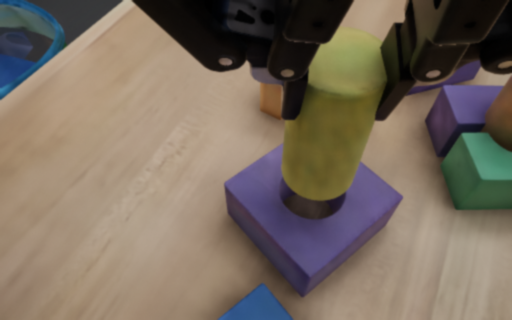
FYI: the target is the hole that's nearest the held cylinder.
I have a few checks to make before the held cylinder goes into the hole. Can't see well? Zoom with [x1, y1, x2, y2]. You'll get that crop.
[150, 20, 410, 280]
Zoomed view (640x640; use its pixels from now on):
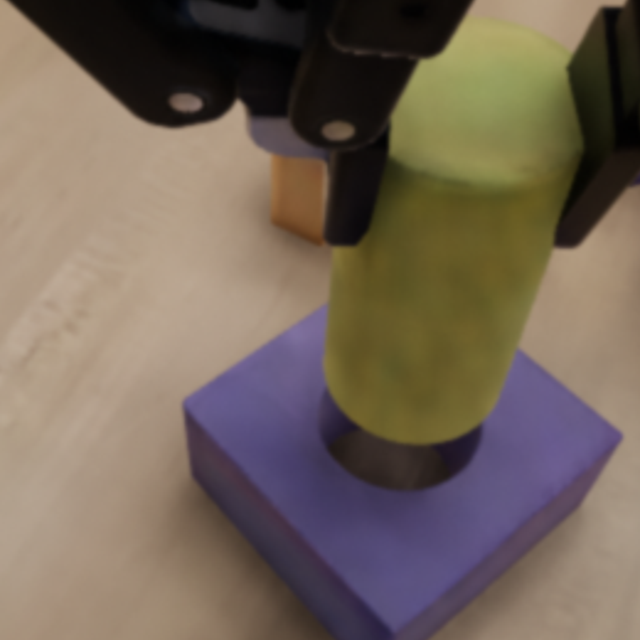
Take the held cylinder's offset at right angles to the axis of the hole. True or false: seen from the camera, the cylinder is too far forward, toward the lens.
True
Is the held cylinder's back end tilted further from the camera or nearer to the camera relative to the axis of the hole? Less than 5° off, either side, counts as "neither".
neither
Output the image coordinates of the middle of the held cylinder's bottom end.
(412, 367)
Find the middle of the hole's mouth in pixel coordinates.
(399, 417)
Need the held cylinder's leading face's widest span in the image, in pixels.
180 px
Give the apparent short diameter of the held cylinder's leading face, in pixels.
147 px
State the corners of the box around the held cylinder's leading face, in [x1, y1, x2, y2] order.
[323, 297, 502, 446]
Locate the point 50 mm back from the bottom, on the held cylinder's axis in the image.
(447, 208)
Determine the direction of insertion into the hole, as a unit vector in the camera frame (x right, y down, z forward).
[0.00, 0.58, 0.81]
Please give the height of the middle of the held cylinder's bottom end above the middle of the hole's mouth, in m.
0.027 m
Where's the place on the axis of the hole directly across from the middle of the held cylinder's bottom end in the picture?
(413, 352)
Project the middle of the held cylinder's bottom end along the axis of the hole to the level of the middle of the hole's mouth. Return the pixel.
(397, 431)
